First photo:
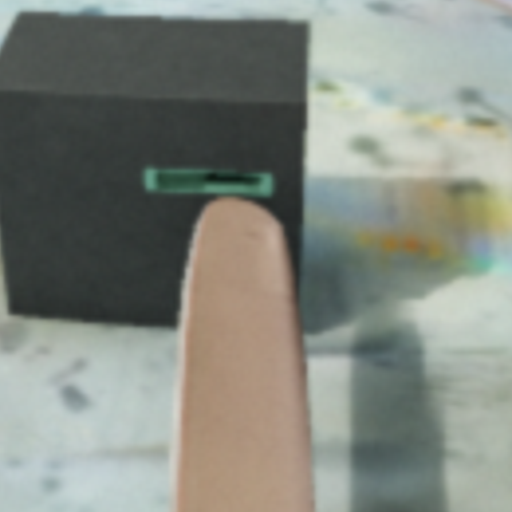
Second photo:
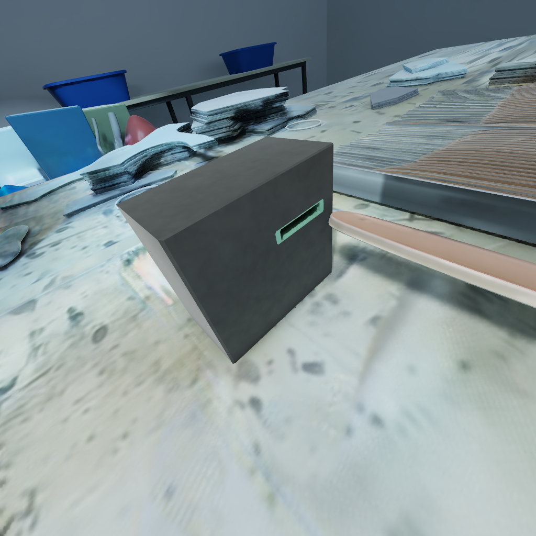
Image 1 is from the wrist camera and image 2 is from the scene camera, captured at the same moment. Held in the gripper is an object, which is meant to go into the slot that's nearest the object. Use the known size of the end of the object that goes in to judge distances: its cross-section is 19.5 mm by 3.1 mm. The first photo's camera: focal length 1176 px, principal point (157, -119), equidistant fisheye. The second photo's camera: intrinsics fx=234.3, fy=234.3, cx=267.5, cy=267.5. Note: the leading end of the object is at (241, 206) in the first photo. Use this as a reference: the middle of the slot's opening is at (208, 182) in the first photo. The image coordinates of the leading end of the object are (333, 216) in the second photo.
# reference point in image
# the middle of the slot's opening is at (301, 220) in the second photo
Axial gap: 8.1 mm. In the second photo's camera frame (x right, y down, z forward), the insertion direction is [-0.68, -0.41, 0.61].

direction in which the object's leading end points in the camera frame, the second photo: [-0.75, -0.41, 0.52]
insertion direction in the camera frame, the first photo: [0.13, -0.35, 0.93]
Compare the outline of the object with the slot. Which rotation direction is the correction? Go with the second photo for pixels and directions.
Counterclockwise
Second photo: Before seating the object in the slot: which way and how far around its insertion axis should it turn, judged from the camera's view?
counterclockwise 21°
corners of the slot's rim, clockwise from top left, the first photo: (154, 170), (262, 175), (261, 193), (155, 188)
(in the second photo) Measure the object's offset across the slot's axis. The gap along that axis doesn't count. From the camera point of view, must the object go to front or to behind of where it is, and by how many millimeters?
To front, 5 mm
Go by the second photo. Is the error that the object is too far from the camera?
Yes
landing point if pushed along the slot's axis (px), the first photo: (244, 181)
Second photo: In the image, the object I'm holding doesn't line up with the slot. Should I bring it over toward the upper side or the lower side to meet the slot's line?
lower
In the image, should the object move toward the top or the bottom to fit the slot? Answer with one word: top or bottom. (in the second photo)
bottom
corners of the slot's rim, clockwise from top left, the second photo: (279, 230), (319, 201), (320, 212), (281, 241)
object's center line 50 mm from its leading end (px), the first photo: (244, 414)
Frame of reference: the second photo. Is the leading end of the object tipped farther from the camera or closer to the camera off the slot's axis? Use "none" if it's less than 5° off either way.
closer
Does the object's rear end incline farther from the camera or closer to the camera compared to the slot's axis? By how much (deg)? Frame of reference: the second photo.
farther, 7°
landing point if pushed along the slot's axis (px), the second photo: (314, 210)
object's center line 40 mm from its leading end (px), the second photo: (480, 264)
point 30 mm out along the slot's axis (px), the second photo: (388, 252)
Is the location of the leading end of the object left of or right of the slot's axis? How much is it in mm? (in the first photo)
right, 7 mm
